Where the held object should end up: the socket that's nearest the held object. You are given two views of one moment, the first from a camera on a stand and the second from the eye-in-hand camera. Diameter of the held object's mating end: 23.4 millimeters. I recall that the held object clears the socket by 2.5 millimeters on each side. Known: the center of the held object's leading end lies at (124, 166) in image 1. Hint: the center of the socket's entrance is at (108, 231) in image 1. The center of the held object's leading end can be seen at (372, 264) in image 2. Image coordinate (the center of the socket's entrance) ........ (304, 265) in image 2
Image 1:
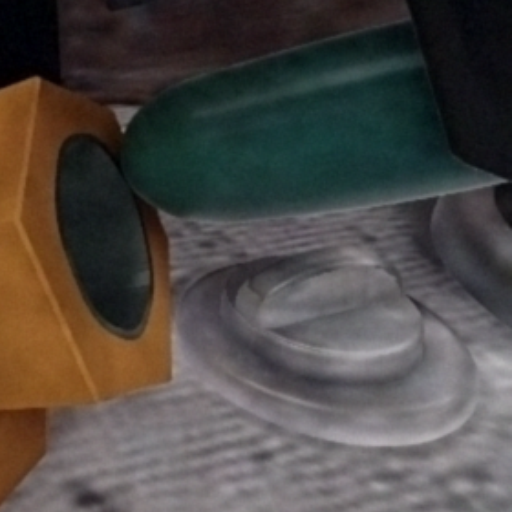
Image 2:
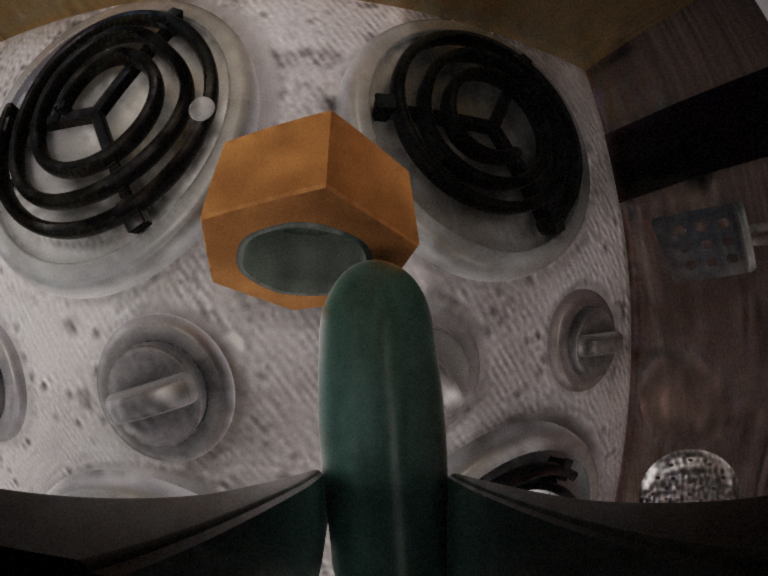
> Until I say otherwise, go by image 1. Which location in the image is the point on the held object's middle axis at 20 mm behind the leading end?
(252, 138)
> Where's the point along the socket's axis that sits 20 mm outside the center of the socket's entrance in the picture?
(245, 202)
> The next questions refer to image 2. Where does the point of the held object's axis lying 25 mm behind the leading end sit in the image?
(379, 378)
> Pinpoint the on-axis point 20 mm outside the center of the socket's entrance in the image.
(300, 352)
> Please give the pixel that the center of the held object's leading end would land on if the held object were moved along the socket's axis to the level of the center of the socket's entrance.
(372, 261)
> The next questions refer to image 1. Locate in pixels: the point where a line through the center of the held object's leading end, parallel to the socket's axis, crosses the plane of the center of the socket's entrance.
(120, 167)
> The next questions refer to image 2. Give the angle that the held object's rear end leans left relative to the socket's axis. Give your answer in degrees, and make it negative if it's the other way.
-1
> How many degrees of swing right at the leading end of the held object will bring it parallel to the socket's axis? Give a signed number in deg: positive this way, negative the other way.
+1
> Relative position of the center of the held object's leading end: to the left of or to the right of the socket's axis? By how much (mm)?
15.2 mm right
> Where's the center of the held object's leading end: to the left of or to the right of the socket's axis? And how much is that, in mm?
15.2 mm right
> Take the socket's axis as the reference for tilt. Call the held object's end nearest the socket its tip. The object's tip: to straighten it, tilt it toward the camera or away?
Away, by 3°.
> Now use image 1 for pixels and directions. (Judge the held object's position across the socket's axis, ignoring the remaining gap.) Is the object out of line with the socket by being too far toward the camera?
No
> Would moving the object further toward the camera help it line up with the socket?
Yes
